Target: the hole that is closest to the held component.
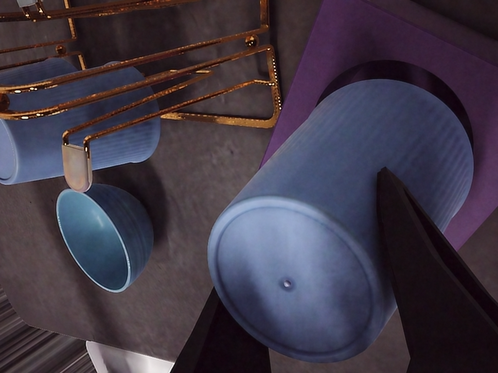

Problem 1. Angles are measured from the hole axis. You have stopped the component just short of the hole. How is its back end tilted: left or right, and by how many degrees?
Right, 7.2°
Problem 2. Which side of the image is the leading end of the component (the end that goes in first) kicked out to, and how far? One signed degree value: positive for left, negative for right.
7.2°
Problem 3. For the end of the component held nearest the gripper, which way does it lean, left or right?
right
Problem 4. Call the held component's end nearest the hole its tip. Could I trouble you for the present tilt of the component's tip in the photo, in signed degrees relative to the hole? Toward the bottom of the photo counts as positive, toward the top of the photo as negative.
+2.6°
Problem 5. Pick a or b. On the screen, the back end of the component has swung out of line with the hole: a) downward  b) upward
b
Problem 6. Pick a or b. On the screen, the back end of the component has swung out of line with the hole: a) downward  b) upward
b
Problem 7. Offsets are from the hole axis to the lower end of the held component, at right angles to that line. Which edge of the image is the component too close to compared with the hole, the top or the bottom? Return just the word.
bottom
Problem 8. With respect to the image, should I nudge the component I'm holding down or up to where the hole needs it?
up
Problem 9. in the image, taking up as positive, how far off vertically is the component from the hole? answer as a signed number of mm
-4 mm
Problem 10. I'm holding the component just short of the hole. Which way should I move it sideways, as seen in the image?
Left.
